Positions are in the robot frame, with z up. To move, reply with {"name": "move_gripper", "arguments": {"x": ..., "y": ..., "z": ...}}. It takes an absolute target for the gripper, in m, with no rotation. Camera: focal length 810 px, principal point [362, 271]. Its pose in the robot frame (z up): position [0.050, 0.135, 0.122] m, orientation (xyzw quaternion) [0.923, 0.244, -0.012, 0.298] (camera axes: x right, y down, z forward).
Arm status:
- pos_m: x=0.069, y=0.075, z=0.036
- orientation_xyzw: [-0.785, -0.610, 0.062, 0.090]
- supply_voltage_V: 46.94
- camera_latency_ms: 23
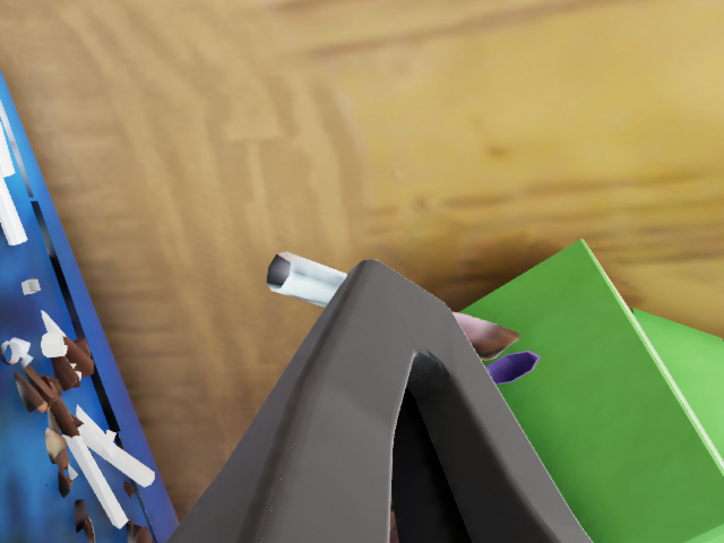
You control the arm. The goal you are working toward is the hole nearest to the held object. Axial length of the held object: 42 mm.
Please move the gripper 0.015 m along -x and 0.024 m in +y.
{"name": "move_gripper", "arguments": {"x": 0.054, "y": 0.099, "z": 0.036}}
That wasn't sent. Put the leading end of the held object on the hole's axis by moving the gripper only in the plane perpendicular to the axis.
{"name": "move_gripper", "arguments": {"x": 0.069, "y": 0.074, "z": 0.037}}
